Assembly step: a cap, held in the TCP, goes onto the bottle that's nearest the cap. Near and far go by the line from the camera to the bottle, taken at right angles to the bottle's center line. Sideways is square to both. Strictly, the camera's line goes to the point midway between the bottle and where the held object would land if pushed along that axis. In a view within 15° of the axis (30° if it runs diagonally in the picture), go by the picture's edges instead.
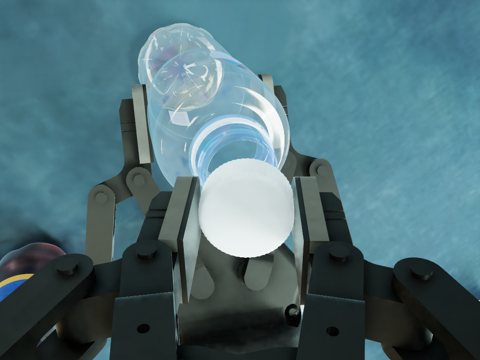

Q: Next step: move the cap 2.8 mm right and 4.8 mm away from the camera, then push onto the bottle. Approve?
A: No. That move goes the wrong way. Swing the cap's back end 13 degrees right and 7 degrees away from the camera, pivoting on its leading end. Shift the cap 2.8 mm right and 4.8 mm towards the camera. Then guide it straight on.
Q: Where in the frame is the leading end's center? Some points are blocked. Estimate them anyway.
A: [247, 201]
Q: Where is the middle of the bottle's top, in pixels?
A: [240, 172]
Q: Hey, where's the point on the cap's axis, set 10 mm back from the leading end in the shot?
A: [246, 215]
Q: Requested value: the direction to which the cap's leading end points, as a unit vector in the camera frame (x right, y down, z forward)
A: [0.04, -0.41, 0.91]
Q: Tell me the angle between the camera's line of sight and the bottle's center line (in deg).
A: 27
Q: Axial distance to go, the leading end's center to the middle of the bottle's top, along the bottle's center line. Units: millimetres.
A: 11.5 mm
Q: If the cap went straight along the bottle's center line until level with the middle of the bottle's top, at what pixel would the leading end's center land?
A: [239, 187]
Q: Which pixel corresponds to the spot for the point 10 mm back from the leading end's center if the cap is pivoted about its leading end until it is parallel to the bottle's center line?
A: [254, 214]
